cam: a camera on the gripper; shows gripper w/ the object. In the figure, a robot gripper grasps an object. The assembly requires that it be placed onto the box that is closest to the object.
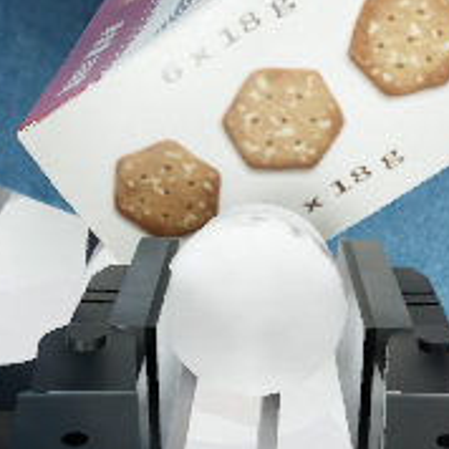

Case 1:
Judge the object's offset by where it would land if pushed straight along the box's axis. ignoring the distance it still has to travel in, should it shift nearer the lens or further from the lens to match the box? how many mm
nearer the lens, 20 mm

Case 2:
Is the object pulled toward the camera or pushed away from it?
pushed
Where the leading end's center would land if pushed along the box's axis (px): (261, 250)

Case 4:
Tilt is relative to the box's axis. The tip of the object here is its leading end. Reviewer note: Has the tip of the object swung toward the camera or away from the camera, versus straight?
The tip has swung 19° away from the camera.

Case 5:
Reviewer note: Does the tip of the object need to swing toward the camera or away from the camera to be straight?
The tip needs to swing 19° toward the camera.
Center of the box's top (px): (249, 144)
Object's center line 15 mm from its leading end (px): (255, 299)
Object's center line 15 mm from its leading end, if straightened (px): (253, 328)
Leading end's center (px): (258, 276)
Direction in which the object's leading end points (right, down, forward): [0.06, -0.05, 1.00]
